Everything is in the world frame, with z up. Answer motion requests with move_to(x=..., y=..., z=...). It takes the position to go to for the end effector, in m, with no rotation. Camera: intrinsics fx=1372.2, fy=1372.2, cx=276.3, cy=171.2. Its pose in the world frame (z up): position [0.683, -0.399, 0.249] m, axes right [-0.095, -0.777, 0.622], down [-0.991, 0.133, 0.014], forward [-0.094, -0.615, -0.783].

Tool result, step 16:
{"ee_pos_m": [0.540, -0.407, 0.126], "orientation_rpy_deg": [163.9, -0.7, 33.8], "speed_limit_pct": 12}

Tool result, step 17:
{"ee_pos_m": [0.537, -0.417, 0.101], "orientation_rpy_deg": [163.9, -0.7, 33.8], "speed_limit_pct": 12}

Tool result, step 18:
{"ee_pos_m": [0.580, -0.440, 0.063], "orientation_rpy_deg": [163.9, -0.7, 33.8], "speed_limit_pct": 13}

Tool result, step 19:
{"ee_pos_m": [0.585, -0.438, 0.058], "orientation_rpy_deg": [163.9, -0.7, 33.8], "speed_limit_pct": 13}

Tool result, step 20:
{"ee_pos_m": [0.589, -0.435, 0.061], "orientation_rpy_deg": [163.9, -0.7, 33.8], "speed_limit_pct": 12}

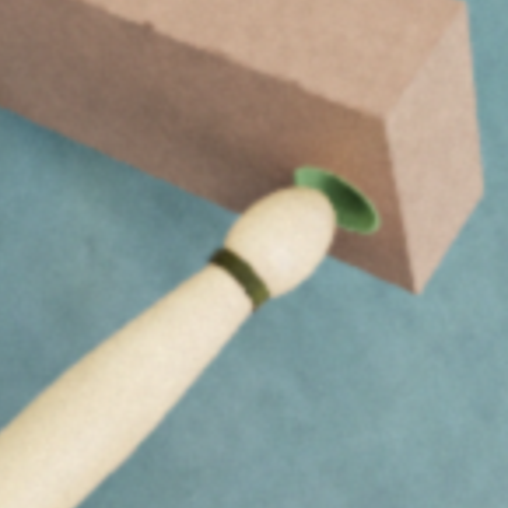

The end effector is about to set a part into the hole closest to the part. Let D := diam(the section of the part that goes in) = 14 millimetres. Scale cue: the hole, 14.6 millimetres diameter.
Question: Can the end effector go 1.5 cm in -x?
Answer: move_to(x=0.574, y=-0.435, z=0.061)
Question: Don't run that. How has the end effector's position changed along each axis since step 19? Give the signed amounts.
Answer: [0.004, 0.003, 0.003]
